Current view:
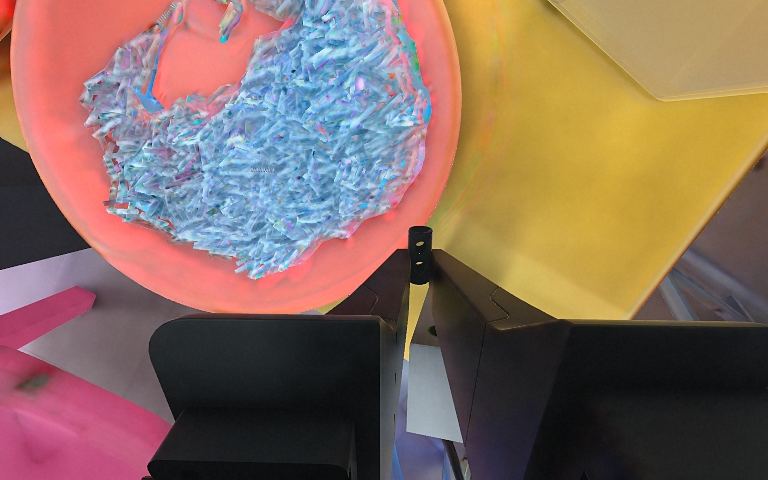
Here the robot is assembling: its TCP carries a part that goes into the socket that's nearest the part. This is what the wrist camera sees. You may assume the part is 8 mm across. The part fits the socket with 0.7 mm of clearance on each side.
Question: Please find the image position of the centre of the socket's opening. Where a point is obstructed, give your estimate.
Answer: (441, 331)
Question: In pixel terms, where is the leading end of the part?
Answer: (418, 280)
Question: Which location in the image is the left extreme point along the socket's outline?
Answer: (428, 330)
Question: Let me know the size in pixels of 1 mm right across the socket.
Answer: 2.8
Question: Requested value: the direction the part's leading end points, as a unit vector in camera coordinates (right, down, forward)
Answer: [0.00, 0.93, 0.36]
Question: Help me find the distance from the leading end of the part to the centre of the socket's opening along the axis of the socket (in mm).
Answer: 20.3
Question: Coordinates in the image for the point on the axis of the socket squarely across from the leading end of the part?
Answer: (444, 277)
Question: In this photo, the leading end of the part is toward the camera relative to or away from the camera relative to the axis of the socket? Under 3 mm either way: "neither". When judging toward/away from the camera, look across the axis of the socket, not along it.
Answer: Toward
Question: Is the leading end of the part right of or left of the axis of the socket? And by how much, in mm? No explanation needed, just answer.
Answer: 9.1 mm left
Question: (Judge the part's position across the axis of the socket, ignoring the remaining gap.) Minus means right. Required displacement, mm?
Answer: -9.1 mm
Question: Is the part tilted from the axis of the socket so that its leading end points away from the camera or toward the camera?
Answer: Away
